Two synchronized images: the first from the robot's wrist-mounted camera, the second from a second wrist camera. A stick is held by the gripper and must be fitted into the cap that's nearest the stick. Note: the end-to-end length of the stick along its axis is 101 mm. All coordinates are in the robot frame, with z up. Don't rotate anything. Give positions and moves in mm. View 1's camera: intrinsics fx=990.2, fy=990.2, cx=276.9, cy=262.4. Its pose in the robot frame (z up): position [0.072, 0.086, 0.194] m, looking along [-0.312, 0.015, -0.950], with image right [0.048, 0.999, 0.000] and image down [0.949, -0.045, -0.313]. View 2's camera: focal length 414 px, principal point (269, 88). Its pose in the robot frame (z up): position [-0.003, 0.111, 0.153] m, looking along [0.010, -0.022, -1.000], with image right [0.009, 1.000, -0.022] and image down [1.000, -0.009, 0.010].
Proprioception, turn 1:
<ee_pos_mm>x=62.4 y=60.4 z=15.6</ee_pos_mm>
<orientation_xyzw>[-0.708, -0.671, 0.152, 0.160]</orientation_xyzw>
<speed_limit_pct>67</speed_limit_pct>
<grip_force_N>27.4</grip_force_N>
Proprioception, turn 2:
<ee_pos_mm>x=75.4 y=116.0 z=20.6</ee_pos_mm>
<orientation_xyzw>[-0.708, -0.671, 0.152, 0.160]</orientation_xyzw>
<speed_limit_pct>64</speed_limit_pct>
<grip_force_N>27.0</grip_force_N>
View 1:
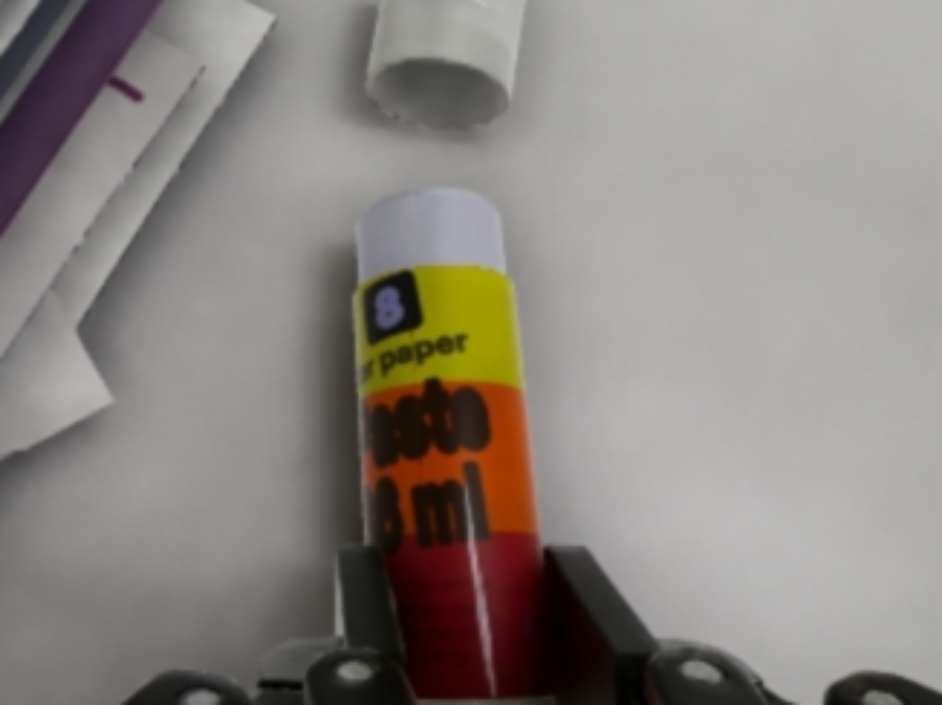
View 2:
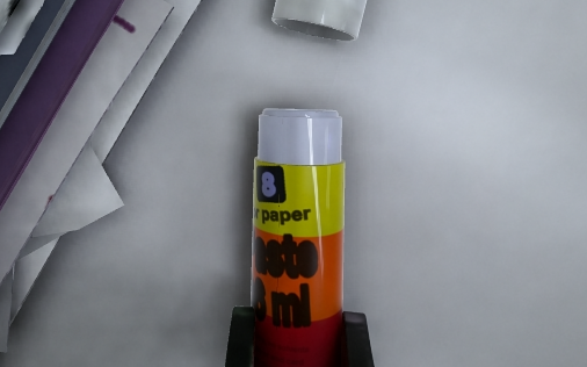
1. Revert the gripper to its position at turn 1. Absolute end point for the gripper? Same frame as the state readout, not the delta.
x=62.4 y=60.4 z=15.6
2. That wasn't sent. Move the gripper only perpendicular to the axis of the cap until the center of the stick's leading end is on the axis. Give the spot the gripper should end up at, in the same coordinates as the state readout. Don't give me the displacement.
x=75.0 y=114.5 z=17.7
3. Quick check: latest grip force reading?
27.0 N
